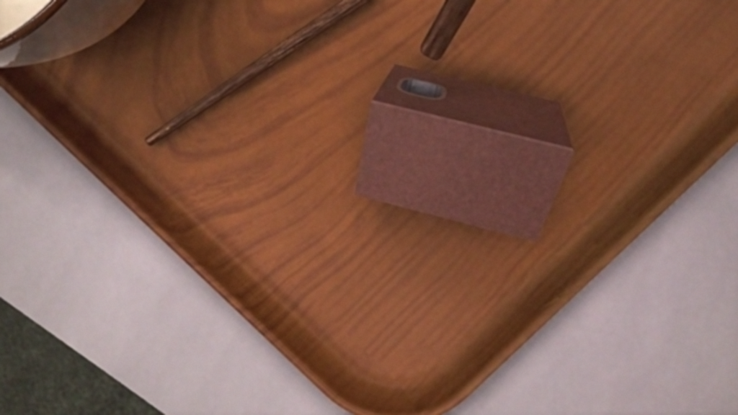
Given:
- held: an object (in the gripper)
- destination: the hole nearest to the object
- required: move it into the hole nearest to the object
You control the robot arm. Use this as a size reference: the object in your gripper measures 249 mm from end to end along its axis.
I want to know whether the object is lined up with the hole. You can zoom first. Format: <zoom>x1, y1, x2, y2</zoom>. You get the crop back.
<zoom>350, 0, 500, 150</zoom>
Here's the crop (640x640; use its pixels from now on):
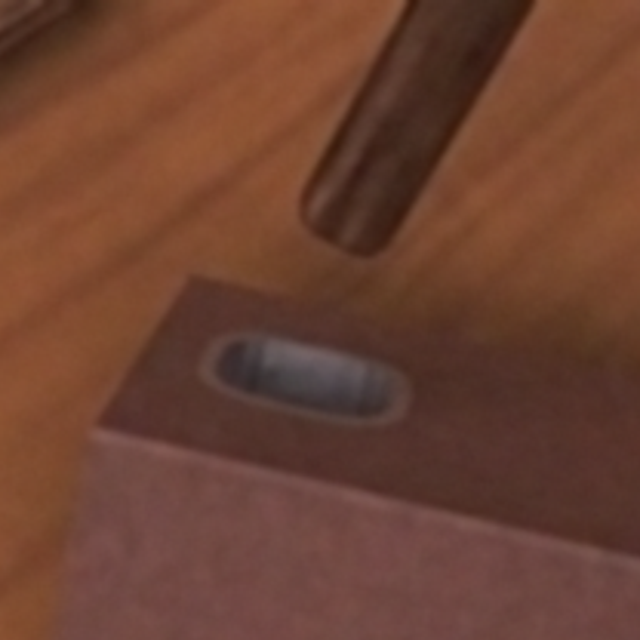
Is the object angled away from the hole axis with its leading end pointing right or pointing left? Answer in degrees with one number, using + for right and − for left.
-16
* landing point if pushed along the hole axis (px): x=301, y=401
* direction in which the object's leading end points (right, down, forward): [-0.37, 0.58, 0.72]
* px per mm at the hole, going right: 15.9
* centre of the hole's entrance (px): x=306, y=377
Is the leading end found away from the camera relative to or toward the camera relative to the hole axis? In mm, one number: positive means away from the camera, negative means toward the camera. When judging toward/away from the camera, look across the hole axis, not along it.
-4.5
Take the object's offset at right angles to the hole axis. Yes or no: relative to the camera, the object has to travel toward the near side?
No
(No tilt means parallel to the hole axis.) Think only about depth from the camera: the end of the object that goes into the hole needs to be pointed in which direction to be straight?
Toward the camera
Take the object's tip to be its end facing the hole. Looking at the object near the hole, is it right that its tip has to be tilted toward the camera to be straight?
Yes
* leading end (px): x=341, y=225
